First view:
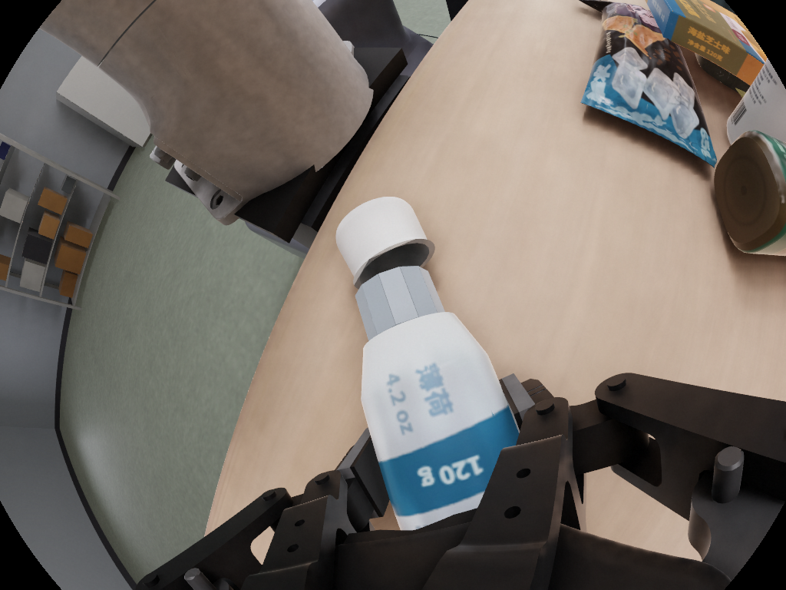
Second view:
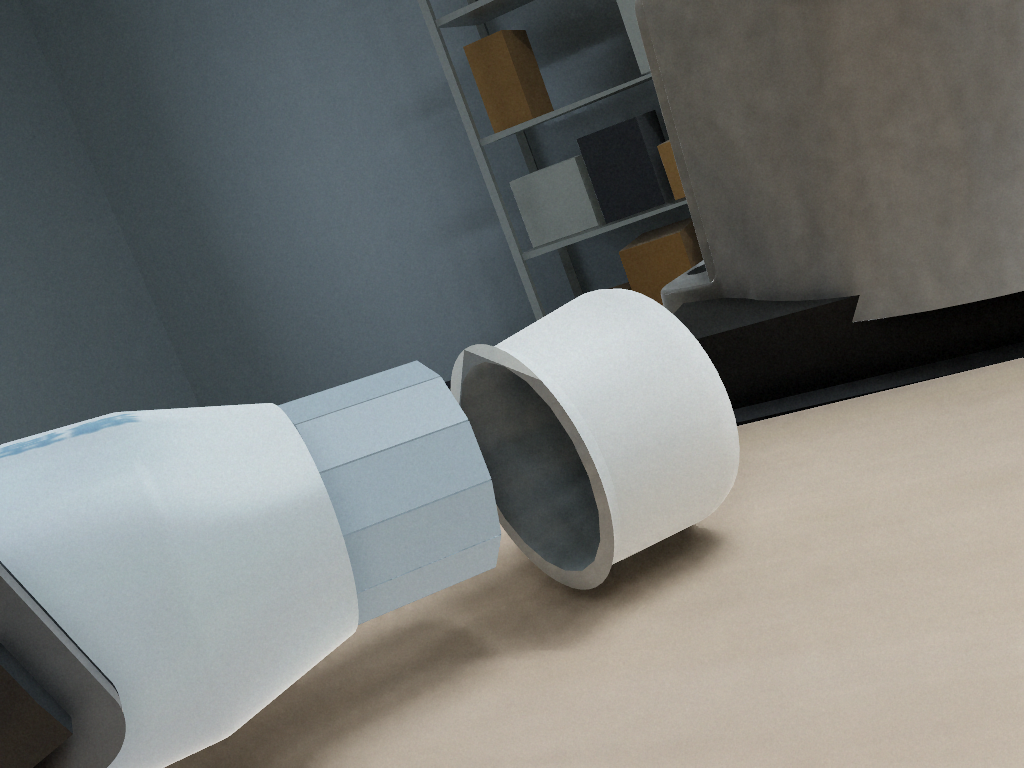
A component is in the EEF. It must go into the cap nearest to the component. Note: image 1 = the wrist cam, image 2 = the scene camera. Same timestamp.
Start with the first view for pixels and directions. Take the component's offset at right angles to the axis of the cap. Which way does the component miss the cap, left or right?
left
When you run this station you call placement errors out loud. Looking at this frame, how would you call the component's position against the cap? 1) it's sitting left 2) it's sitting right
1
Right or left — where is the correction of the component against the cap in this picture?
Right
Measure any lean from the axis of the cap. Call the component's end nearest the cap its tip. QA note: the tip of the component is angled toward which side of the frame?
Right
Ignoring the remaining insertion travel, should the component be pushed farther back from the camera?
Yes.
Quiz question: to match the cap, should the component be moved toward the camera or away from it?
Away from it
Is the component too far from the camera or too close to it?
Too close to the camera, by 4 mm.
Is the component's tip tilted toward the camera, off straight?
No.
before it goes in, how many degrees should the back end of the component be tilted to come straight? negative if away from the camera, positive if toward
-5°
